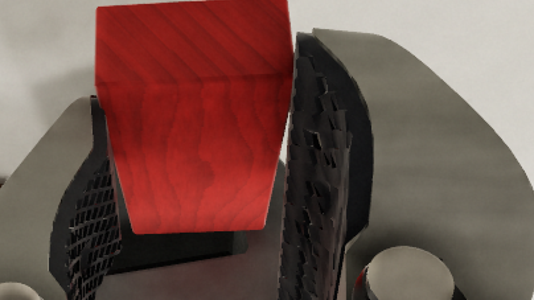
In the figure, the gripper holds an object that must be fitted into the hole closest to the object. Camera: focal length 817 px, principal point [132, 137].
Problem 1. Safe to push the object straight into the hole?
Not yet. Twist the object 8° anticlockwise, as seen from its tail end. Shift the object 0.0070 m to the left. Then slide it straight in.
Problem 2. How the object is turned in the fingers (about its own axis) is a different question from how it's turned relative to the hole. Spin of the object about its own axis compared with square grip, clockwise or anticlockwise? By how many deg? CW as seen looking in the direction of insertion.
2° anticlockwise
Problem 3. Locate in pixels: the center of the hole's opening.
[165, 231]
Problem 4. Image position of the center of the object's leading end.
[197, 222]
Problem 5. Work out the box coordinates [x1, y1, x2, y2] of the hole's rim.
[85, 187, 249, 278]
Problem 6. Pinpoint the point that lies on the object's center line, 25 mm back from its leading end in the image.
[196, 171]
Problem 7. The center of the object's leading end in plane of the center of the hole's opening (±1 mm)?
yes
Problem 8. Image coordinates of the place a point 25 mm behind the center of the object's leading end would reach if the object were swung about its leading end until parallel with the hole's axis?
[195, 167]
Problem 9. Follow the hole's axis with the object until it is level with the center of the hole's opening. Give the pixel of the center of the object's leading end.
[197, 223]
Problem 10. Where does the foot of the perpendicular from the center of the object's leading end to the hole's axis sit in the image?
[165, 230]
